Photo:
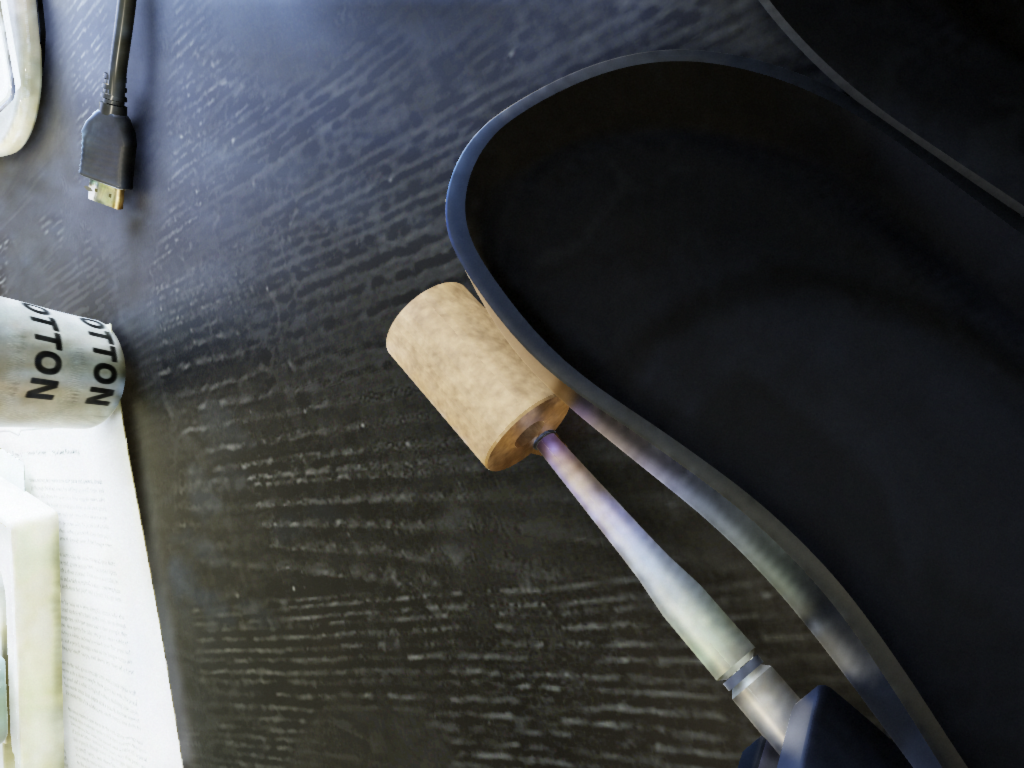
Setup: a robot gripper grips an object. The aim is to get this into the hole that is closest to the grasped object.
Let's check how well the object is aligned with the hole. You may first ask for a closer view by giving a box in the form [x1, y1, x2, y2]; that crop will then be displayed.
[500, 390, 650, 540]
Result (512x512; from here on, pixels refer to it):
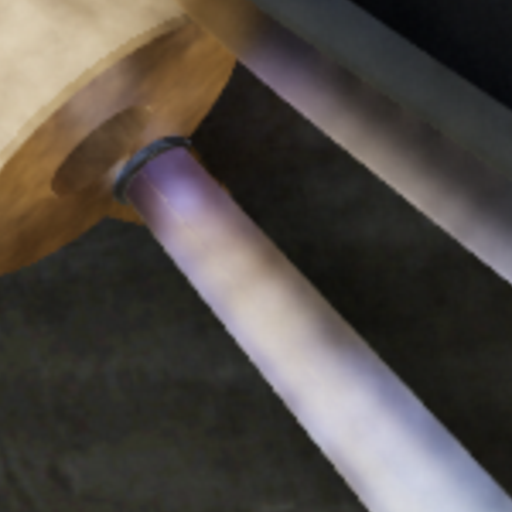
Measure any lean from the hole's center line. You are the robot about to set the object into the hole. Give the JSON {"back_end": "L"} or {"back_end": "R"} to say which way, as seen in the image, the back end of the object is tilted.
{"back_end": "L"}
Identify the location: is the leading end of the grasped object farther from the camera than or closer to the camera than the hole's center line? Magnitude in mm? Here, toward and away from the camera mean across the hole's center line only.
farther, 7.7 mm
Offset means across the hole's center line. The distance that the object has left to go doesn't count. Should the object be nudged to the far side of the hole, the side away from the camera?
No
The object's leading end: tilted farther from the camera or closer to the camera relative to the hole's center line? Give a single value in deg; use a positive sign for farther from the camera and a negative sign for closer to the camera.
4.9
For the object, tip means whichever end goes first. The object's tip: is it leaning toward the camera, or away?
away
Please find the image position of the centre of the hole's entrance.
(101, 151)
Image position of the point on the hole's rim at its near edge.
(86, 135)
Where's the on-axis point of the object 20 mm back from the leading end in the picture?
(345, 398)
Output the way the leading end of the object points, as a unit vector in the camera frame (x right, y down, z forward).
[-0.58, -0.68, 0.45]
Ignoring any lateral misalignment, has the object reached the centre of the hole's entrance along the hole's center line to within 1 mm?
yes
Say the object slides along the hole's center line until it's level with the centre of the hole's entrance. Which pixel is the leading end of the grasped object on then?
(144, 161)
